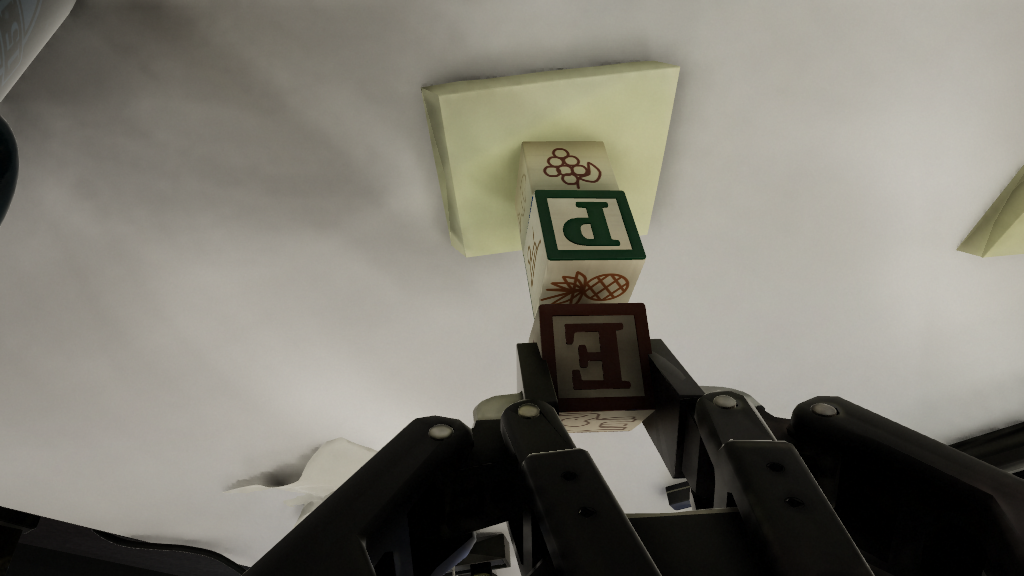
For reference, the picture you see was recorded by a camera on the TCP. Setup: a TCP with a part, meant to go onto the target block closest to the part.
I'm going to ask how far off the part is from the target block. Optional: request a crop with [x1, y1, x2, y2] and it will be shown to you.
[460, 220, 720, 480]
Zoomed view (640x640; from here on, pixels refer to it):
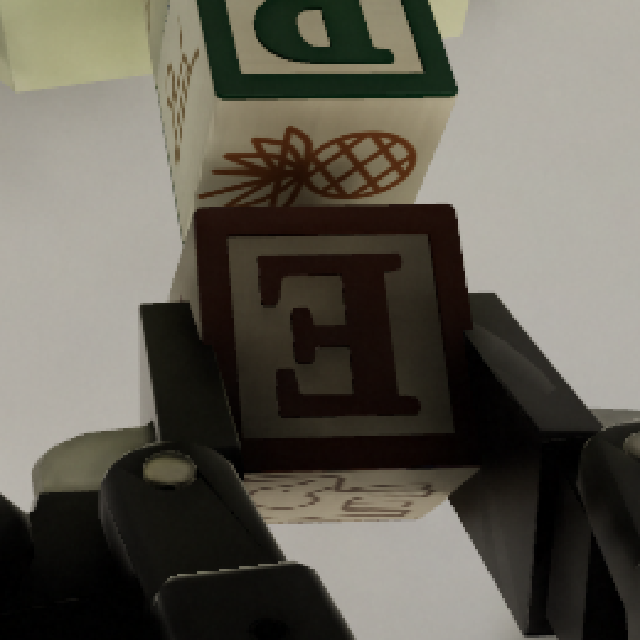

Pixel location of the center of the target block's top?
(315,175)

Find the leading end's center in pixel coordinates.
(301,251)

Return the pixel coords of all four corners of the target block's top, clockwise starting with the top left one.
(215,95), (463,92), (400,243), (180,249)

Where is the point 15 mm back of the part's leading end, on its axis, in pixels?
(313,373)

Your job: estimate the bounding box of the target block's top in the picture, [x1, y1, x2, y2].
[180, 92, 463, 249]

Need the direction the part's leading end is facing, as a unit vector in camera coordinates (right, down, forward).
[-0.04, -0.91, 0.41]

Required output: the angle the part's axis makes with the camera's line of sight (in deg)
70

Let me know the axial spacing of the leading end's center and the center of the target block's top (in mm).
10.9

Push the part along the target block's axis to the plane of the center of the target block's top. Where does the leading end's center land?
(285,181)

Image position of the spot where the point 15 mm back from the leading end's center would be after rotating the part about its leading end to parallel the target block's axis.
(326,358)

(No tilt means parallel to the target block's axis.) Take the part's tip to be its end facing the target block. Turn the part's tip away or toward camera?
away

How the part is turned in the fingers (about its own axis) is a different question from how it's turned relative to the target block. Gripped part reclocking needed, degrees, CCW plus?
+2°

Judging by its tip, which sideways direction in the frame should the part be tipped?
Left

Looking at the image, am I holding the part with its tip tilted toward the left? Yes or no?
No

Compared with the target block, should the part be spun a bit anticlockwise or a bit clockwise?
clockwise

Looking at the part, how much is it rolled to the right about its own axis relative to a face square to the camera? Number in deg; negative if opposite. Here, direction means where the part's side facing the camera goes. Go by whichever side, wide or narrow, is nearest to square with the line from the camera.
12
